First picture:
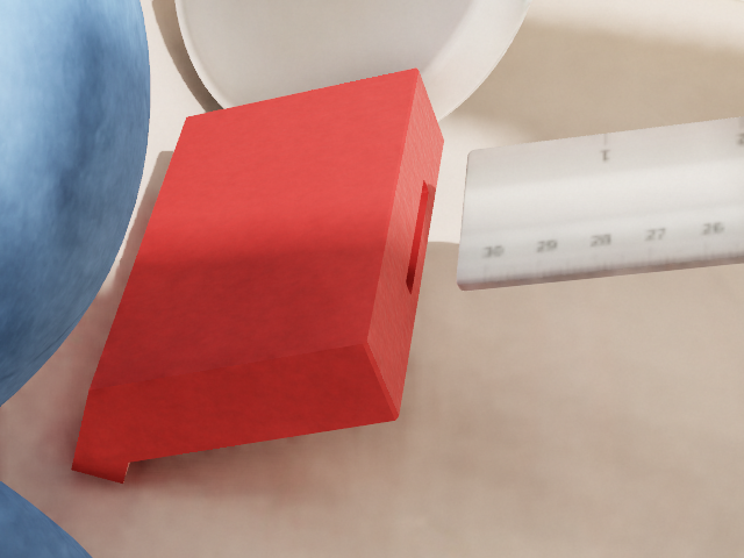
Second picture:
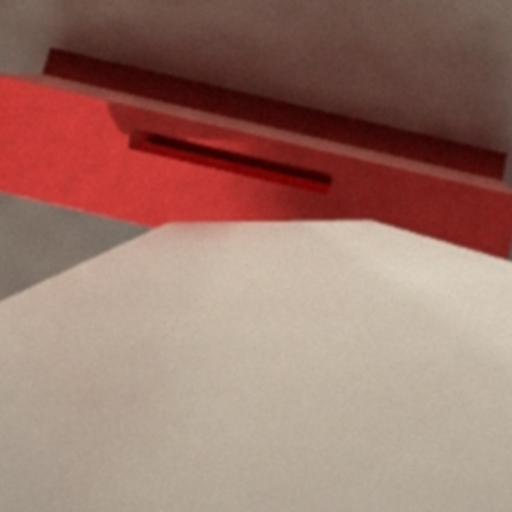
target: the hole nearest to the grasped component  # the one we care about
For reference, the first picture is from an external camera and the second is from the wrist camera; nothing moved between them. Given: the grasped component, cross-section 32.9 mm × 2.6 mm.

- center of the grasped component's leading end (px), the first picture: (462, 219)
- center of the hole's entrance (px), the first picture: (417, 235)
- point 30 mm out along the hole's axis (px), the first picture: (566, 207)
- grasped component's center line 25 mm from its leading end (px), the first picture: (593, 204)
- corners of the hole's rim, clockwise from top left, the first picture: (423, 178), (428, 191), (411, 296), (405, 283)
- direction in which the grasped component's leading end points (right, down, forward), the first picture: [-0.95, 0.10, 0.29]
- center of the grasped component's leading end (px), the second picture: (270, 229)
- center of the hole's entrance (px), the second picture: (229, 161)
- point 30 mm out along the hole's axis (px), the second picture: (217, 169)
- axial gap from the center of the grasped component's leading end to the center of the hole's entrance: 12.5 mm
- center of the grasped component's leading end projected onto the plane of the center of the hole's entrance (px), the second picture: (273, 224)
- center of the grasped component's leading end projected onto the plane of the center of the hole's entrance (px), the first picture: (399, 231)
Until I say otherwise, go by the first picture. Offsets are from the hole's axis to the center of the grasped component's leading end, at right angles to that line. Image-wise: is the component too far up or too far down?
Too far up
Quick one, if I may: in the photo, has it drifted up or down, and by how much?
Up, 1.4 mm
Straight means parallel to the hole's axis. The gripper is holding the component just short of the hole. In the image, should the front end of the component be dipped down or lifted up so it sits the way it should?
down
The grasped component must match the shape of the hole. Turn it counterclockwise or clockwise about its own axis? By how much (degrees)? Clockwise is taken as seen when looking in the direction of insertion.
14° clockwise
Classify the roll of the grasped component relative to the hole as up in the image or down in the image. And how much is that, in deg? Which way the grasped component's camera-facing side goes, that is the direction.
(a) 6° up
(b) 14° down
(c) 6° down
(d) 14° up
b
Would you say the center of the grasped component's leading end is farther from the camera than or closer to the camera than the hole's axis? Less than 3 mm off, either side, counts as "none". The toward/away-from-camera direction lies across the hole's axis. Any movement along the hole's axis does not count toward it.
closer
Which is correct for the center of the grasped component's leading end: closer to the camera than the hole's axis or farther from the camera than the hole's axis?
closer
